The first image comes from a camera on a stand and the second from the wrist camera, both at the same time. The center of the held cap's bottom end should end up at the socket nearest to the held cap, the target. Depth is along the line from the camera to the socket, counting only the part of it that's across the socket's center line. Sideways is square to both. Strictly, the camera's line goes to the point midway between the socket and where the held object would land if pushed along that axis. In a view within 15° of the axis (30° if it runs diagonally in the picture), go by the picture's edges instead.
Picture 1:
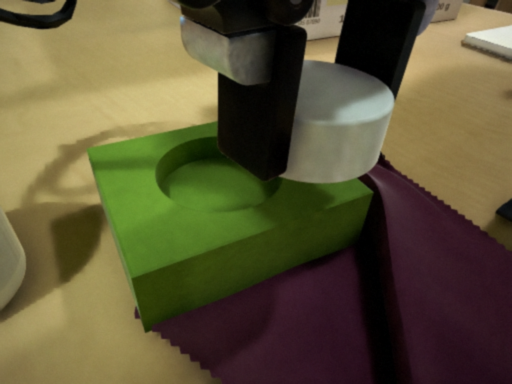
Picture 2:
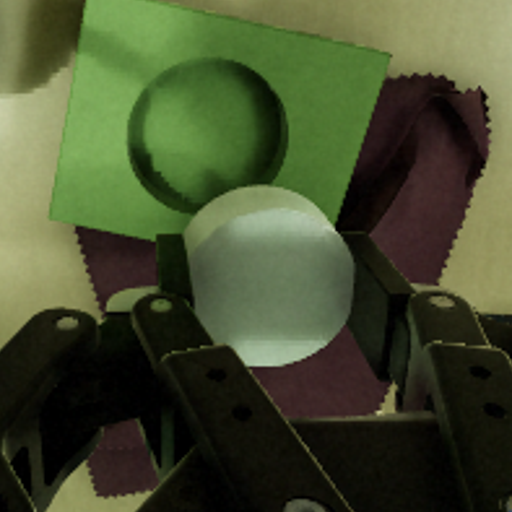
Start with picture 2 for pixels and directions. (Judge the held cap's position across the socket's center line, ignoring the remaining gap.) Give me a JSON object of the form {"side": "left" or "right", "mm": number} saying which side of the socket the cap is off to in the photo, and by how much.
{"side": "right", "mm": 1.9}
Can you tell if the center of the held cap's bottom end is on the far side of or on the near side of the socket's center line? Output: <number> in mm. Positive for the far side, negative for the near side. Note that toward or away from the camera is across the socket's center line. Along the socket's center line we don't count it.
31.7
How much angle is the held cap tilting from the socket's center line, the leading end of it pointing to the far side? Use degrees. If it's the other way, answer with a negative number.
0
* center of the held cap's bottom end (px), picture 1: (307, 141)
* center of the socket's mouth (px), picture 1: (220, 169)
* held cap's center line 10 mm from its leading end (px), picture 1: (312, 112)
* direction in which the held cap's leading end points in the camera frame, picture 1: [-0.06, 0.78, 0.62]
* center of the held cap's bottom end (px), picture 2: (256, 261)
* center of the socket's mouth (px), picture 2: (207, 140)
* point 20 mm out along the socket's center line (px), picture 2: (213, 158)
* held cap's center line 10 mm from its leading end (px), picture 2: (263, 277)
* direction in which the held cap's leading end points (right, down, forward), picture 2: [0.00, -0.32, 0.95]
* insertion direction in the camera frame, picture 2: [0.02, -0.32, 0.95]
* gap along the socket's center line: 22.1 mm
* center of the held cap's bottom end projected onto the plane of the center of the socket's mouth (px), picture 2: (245, 230)
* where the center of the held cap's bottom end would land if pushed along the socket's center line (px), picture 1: (298, 195)
